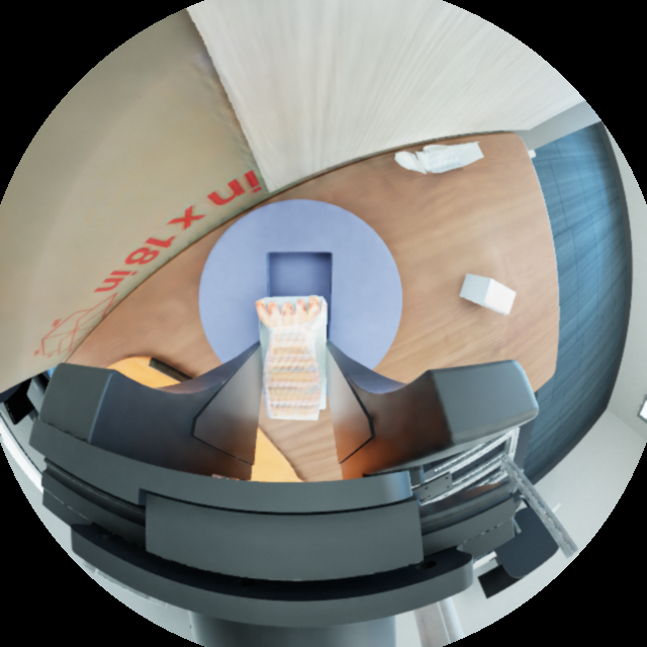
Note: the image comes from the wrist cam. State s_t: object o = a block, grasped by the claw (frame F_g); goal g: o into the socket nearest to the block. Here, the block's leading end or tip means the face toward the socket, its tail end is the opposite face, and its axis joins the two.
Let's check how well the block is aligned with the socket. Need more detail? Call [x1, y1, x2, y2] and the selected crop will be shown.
[160, 240, 430, 510]
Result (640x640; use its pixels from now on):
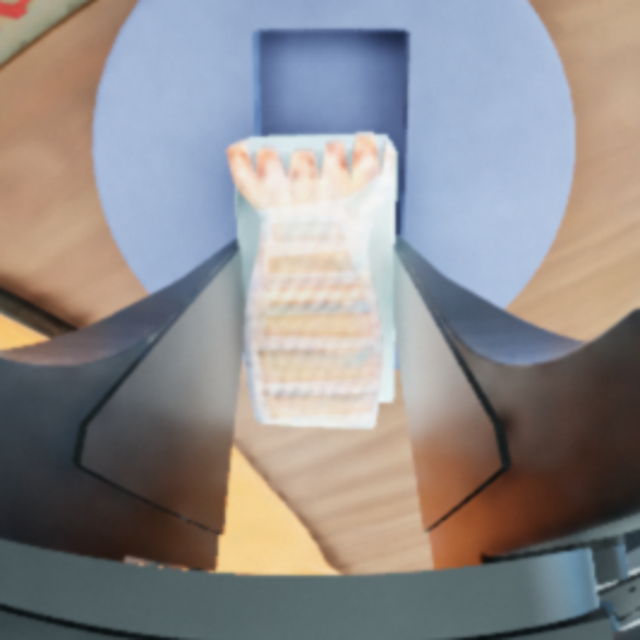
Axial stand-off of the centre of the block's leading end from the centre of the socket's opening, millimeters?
Hard to tell when looking along the axis: probably 0 to 6 mm. A side view would settle it.
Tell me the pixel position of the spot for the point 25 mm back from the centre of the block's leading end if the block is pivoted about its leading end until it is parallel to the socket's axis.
[316, 299]
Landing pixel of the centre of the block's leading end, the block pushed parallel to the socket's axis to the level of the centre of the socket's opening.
[321, 253]
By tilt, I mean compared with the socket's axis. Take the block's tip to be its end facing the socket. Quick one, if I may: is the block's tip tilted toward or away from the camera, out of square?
Away
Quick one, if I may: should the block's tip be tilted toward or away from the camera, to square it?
Toward
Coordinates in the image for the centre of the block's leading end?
[320, 257]
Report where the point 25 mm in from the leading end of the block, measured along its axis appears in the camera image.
[317, 295]
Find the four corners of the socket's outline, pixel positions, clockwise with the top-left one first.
[252, 30], [409, 29], [402, 285], [262, 285]
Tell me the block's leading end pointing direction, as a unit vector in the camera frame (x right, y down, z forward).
[-0.08, -0.25, 0.96]
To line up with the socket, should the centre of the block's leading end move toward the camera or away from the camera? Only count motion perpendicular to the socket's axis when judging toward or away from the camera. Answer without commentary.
Toward
